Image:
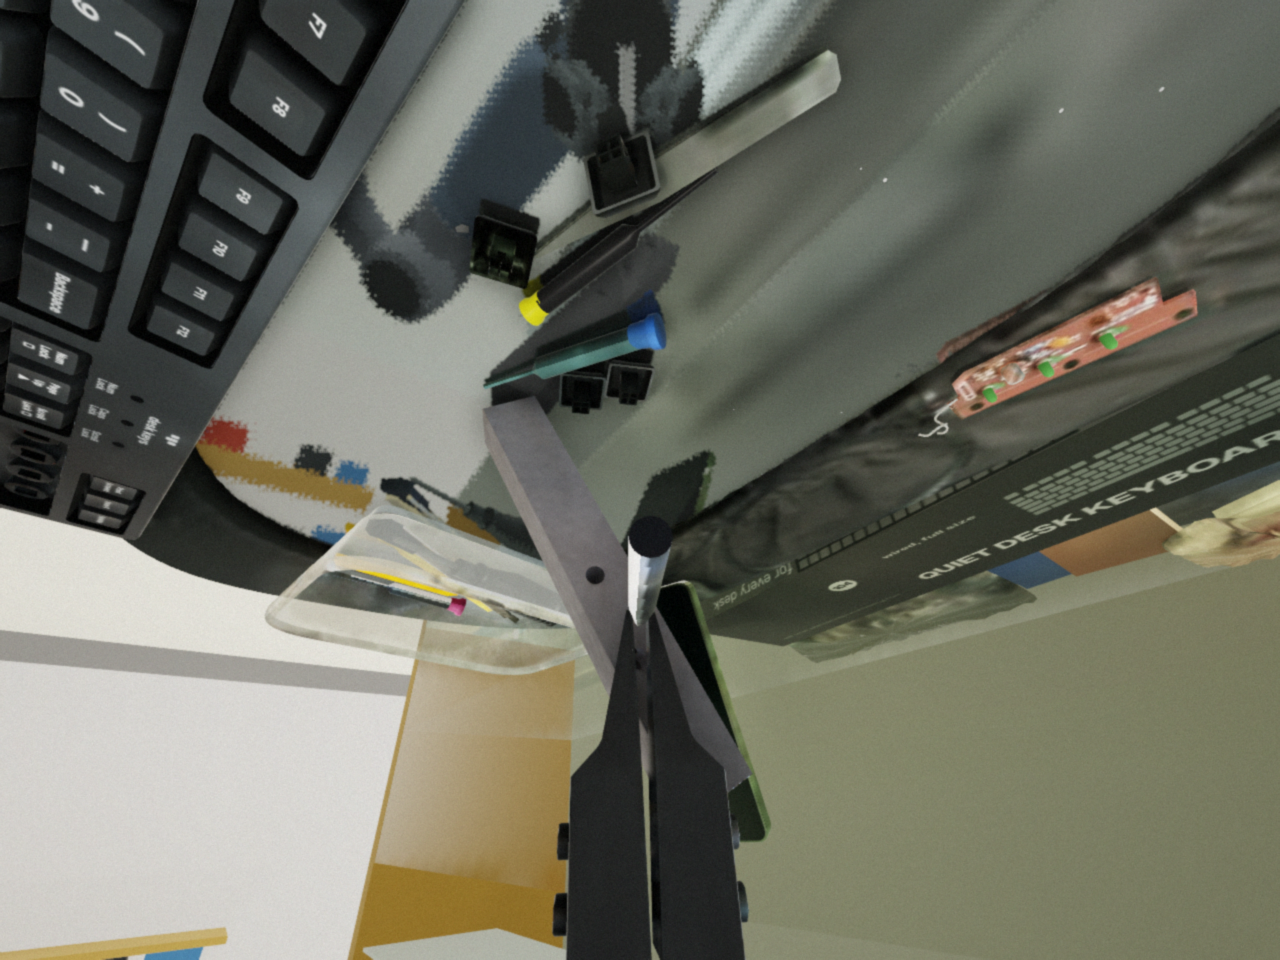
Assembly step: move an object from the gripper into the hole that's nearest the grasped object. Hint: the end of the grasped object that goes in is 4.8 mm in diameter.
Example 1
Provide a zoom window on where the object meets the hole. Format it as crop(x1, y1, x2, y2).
crop(540, 530, 700, 690)
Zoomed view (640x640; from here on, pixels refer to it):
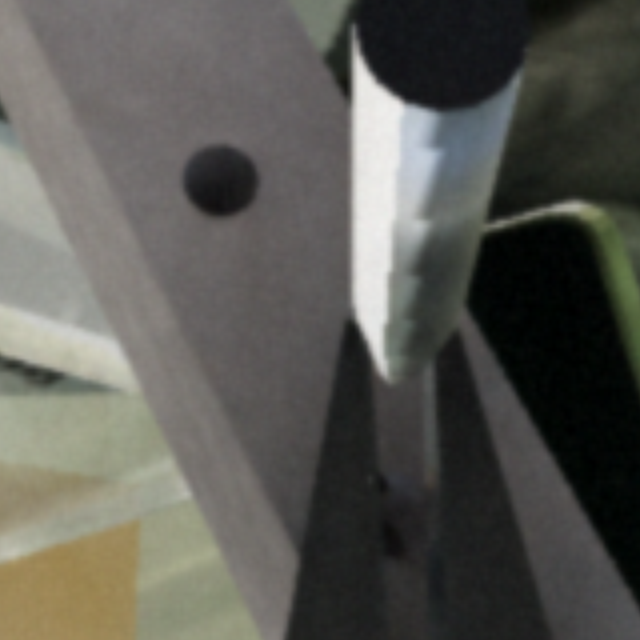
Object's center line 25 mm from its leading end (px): (412, 273)
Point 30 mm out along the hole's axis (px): (501, 380)
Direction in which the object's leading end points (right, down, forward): [-0.02, 0.44, 0.90]
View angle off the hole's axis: 19°
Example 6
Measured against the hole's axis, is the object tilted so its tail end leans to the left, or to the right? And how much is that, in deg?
10° left
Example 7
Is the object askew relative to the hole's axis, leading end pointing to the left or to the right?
Right
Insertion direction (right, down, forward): [-0.20, 0.56, 0.80]
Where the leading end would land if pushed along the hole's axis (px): (330, 476)
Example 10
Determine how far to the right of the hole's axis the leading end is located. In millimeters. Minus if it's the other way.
-5.1
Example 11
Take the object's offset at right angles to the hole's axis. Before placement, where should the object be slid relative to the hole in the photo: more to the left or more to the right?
It should be slid more to the right.
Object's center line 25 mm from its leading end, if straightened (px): (499, 201)
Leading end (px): (401, 361)
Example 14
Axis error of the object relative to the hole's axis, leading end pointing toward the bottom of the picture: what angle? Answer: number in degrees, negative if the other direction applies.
-9
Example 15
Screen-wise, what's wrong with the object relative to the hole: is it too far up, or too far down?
It's too far up on the screen.
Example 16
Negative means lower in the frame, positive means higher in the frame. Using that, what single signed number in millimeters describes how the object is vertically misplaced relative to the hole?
+2.5 mm
